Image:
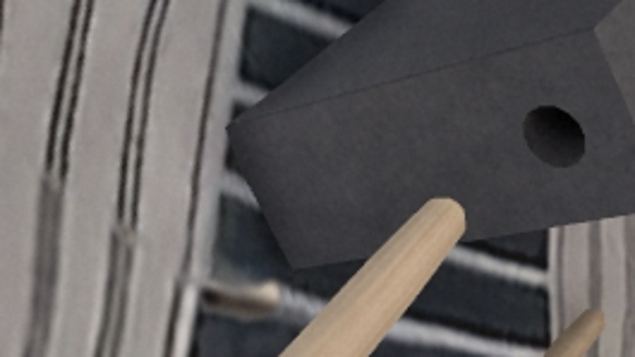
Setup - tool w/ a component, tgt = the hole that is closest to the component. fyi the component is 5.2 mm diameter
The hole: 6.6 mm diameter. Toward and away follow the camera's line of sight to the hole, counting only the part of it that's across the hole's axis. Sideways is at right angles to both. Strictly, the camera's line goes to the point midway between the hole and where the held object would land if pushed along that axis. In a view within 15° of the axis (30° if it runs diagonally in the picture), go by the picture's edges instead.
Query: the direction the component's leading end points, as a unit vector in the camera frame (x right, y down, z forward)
[0.52, -0.56, 0.64]
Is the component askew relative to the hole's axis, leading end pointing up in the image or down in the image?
Up
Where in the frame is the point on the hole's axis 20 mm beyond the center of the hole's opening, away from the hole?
(444, 246)
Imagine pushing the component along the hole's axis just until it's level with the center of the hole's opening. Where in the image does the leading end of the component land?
(560, 104)
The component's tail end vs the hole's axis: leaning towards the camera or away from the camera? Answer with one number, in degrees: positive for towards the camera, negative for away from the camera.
0
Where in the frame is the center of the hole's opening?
(554, 136)
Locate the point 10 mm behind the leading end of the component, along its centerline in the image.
(391, 279)
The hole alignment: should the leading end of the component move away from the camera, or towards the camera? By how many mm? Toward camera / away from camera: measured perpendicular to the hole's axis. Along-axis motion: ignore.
3 mm away
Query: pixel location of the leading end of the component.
(450, 211)
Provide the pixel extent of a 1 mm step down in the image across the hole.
10.7
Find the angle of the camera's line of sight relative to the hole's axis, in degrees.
41
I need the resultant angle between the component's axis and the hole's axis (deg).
3
